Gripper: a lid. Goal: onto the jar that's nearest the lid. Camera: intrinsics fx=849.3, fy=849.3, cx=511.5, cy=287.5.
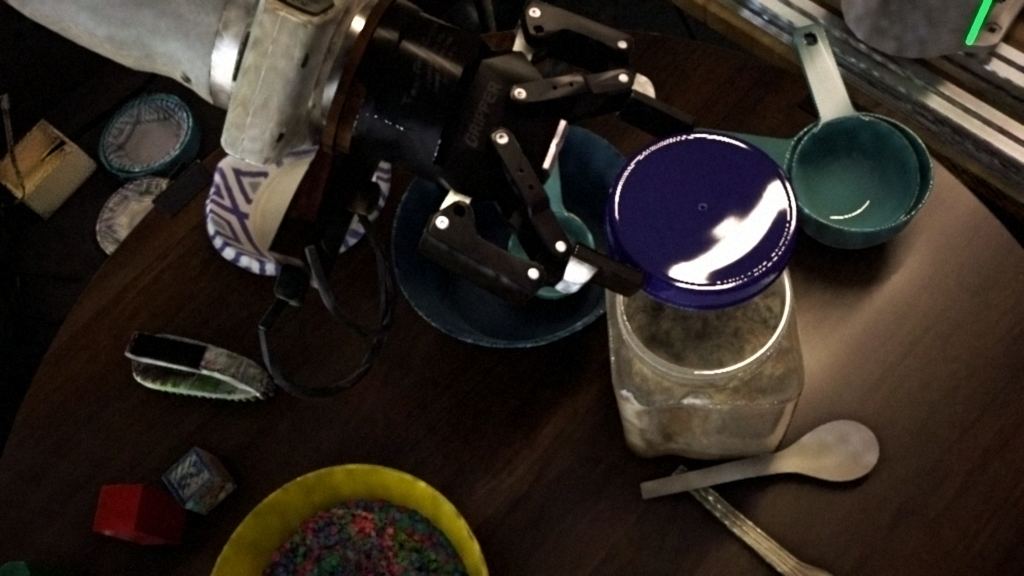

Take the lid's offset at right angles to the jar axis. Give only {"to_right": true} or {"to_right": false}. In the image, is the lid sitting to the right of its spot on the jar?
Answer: {"to_right": false}
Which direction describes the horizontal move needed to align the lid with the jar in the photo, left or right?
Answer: Right
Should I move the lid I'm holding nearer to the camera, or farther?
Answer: I should move it nearer.
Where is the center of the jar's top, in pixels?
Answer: (702, 292)
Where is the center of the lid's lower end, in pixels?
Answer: (698, 224)
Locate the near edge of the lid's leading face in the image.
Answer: (695, 310)
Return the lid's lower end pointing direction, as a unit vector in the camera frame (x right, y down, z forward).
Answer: [0.09, 0.42, 0.90]
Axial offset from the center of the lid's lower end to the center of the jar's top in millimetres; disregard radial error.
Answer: 21.1 mm
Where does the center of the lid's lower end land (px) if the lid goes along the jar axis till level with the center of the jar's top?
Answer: (698, 243)
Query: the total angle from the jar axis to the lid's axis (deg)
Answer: 5
